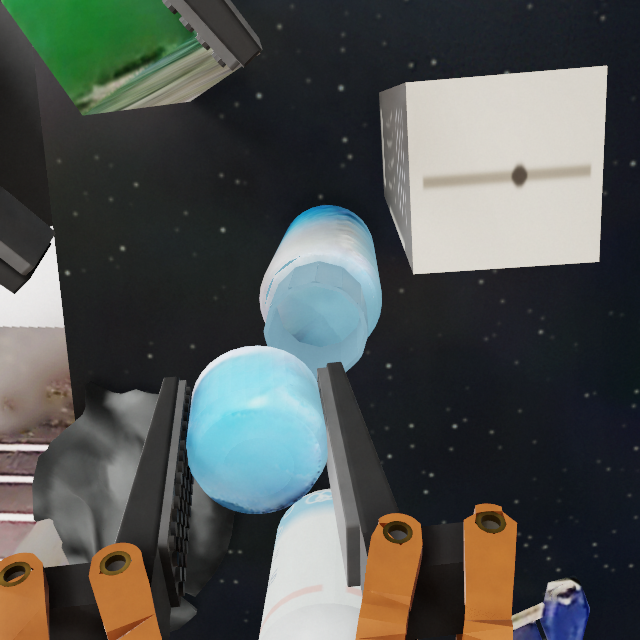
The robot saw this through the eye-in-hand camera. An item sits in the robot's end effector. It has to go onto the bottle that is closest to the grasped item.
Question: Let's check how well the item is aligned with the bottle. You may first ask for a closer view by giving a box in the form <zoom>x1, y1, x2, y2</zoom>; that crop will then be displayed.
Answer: <zoom>50, 160, 440, 550</zoom>
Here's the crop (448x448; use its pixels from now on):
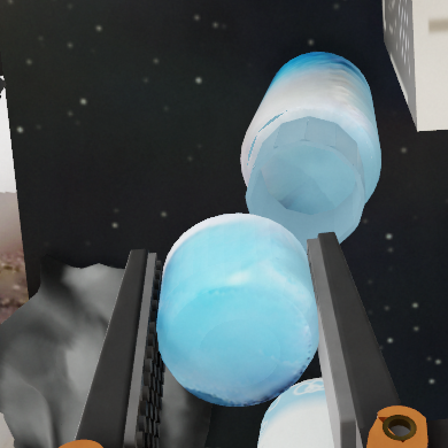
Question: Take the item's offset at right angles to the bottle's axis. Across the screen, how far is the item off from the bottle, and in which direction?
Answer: 12.5 mm to the left
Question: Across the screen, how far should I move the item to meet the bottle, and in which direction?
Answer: 12.5 mm to the right
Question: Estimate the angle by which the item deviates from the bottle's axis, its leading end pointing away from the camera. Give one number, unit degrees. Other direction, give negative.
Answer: -4
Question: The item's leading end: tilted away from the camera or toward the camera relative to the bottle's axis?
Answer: toward
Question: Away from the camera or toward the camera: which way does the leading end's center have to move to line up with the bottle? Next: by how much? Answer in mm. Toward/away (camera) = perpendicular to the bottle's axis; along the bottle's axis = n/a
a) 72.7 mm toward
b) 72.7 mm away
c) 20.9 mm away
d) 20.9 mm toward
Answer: d
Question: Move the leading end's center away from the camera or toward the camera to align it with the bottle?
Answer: toward
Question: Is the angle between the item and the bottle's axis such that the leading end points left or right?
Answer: left
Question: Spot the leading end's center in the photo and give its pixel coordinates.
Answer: (237, 280)
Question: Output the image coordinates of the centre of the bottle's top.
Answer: (305, 198)
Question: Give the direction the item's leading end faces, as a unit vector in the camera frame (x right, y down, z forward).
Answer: [-0.10, -0.40, 0.91]
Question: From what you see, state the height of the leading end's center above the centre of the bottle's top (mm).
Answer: 15.9
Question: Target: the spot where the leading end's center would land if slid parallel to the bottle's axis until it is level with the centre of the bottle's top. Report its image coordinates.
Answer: (244, 256)
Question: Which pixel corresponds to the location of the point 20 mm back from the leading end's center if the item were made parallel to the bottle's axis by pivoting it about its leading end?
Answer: (226, 315)
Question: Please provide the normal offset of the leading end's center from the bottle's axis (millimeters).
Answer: 24.3
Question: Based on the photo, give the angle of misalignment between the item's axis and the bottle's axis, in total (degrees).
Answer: 10
